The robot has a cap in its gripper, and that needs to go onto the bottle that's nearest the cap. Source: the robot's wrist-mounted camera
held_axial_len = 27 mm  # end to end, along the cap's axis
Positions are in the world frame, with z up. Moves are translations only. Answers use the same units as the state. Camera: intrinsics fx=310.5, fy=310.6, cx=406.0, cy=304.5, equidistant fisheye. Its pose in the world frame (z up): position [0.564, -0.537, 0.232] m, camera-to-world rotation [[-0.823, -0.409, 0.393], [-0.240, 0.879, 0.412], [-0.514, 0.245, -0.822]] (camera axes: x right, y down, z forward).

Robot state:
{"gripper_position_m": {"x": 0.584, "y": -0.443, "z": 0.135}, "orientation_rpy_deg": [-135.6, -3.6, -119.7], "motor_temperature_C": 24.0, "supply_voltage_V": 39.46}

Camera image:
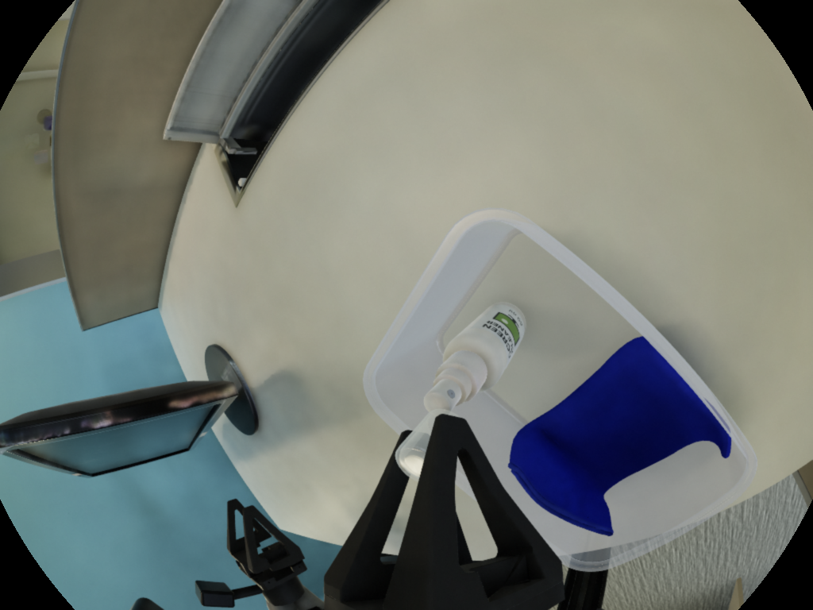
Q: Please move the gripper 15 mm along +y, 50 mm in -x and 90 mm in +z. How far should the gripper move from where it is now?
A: {"x": -0.050, "y": 0.015, "z": 0.090}

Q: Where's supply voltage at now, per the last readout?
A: 39.46 V

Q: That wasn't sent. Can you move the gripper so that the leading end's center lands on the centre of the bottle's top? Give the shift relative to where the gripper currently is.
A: {"x": 0.009, "y": -0.006, "z": -0.002}
